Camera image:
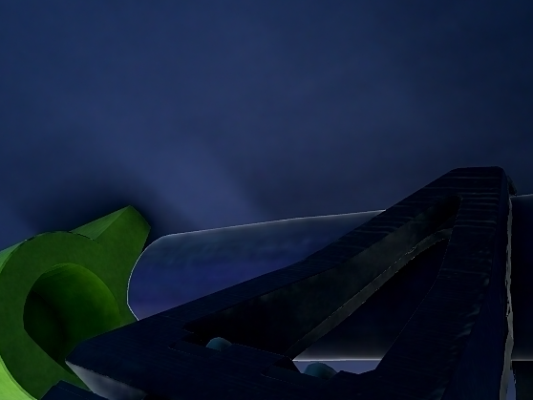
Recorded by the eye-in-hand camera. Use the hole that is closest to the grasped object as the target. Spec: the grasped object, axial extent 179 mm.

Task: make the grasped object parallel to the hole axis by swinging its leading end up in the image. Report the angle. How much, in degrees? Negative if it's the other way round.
-9

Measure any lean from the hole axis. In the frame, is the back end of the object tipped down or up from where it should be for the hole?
down

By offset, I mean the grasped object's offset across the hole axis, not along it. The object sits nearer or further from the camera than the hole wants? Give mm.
Further, 8 mm.

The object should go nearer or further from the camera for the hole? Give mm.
Nearer, 8 mm.

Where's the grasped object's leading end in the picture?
(171, 296)

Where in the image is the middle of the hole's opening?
(74, 319)

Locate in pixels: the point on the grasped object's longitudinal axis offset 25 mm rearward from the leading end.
(239, 292)

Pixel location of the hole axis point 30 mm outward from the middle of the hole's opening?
(138, 300)

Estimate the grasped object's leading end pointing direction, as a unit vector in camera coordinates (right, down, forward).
[-0.75, 0.07, 0.65]

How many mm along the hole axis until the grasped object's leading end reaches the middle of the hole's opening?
35 mm

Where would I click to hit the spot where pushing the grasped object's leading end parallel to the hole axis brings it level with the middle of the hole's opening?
(97, 317)

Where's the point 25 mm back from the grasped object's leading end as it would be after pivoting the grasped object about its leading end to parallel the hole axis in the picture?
(236, 277)
